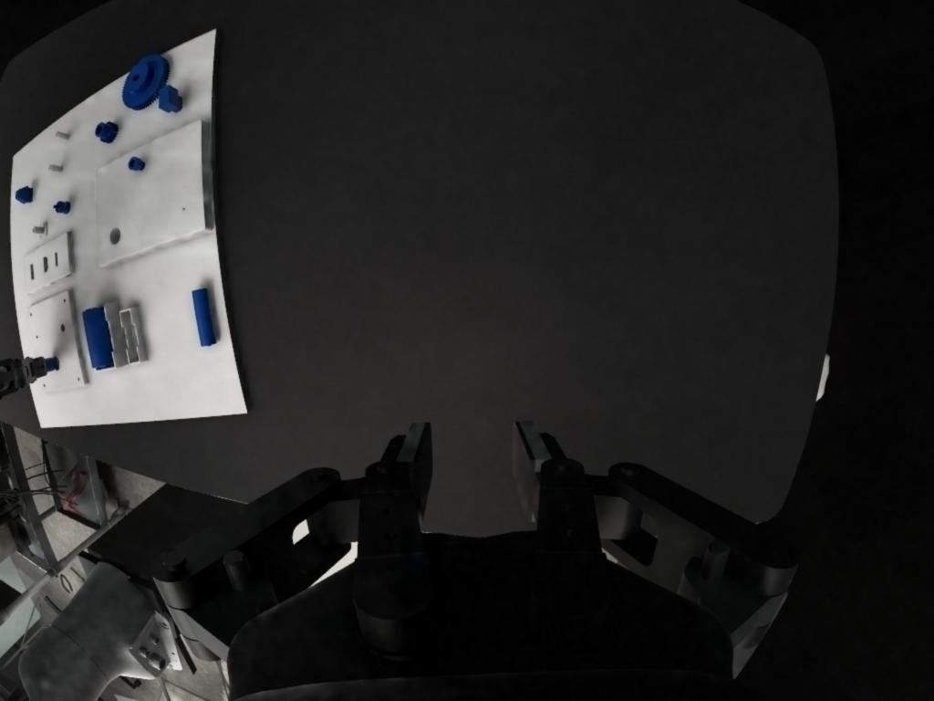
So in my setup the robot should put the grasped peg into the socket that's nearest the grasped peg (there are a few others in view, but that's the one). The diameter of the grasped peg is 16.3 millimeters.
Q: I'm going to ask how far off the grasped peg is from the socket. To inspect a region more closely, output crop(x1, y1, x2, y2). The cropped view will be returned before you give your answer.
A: crop(20, 320, 120, 420)
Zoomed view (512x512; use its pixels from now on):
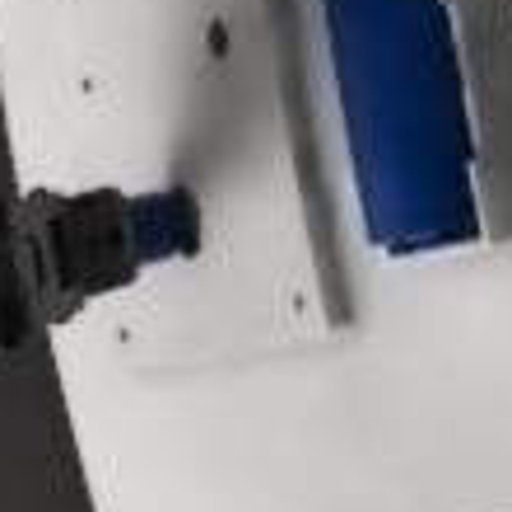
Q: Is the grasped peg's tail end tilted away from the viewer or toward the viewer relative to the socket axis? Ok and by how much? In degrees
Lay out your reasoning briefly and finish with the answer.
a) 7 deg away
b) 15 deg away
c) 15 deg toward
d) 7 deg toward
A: If it were straight, the grasped peg would be seen about 58° from end-on
It's seen about 43° from end-on
Its tail end leans 58 - 43 = 15° toward the viewer, so its leading end points away from the viewer
Answer: c
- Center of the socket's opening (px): (183, 221)
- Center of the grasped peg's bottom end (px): (160, 225)
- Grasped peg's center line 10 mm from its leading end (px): (136, 231)
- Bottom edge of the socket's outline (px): (191, 257)
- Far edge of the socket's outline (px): (166, 226)
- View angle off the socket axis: 57 deg
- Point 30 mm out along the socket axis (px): (92, 248)
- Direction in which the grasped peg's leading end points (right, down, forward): [-0.26, -0.10, 0.96]
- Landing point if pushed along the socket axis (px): (169, 223)
